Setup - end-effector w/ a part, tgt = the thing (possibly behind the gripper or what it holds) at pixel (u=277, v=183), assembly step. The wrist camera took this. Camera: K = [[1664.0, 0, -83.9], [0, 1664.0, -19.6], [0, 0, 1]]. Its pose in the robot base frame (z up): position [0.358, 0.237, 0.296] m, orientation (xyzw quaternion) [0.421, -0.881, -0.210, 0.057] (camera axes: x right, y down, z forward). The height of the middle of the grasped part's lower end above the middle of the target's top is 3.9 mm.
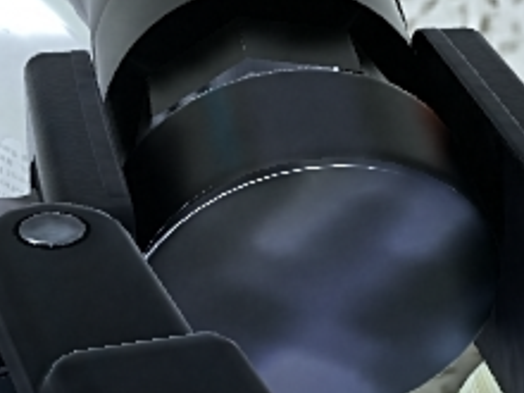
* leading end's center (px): (283, 203)
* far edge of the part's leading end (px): (309, 324)
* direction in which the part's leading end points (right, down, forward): [-0.02, -0.57, 0.82]
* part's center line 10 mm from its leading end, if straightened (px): (297, 266)
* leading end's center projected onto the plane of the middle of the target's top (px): (278, 181)

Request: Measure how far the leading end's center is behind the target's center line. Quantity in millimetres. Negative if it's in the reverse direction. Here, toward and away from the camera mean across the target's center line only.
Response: -0.2

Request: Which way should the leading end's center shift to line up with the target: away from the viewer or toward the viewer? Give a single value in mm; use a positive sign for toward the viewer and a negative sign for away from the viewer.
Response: -0.2

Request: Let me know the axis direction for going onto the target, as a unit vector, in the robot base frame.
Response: [0.00, 0.00, -1.00]

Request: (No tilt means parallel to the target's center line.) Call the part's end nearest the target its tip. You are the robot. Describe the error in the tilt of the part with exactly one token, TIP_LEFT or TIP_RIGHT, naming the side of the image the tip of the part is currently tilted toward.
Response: TIP_LEFT

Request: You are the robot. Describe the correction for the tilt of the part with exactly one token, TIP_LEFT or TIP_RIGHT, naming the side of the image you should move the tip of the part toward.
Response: TIP_RIGHT

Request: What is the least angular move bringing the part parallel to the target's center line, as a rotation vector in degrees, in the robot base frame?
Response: [2, 11, 0]

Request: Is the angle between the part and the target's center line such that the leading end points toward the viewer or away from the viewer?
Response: toward

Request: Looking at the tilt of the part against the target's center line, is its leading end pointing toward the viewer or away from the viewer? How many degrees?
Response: toward, 11°

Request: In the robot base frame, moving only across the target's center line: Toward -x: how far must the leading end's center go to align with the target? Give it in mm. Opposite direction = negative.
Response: 0.1

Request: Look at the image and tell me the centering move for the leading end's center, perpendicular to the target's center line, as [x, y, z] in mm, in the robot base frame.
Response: [-0.1, 0.2, 0.0]
